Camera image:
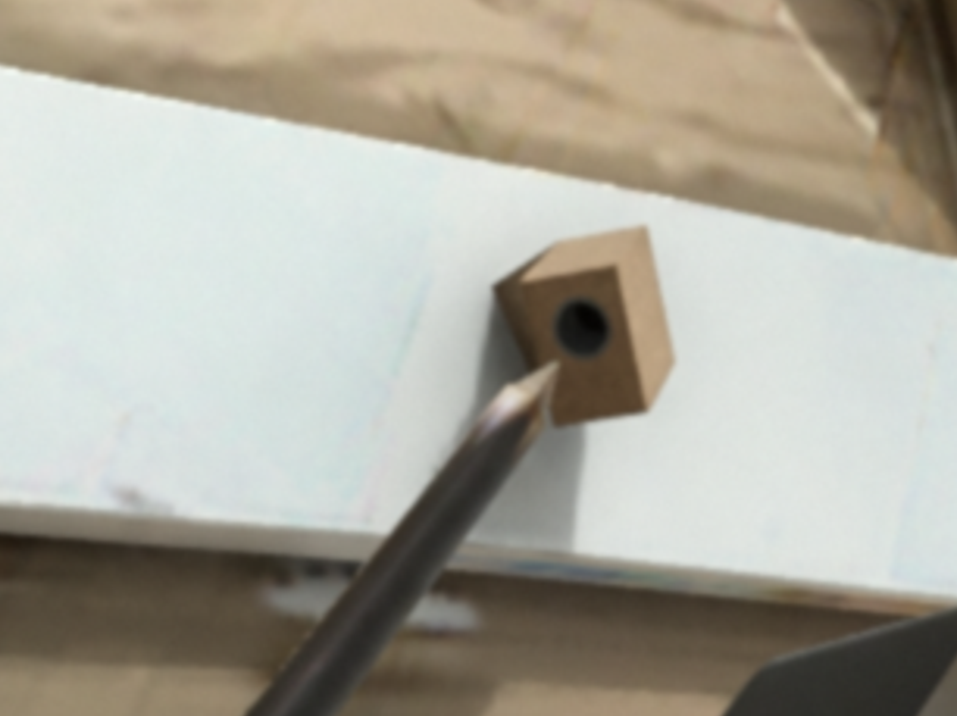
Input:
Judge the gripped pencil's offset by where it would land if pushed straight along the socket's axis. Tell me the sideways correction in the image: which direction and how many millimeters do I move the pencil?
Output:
Right, 1.6 mm
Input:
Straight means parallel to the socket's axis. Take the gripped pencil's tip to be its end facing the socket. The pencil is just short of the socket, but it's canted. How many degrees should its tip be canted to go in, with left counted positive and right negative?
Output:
+8°
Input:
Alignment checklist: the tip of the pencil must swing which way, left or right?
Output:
left
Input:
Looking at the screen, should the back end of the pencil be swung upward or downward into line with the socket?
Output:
upward
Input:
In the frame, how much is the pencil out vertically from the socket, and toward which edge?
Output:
2.6 mm, toward the bottom edge
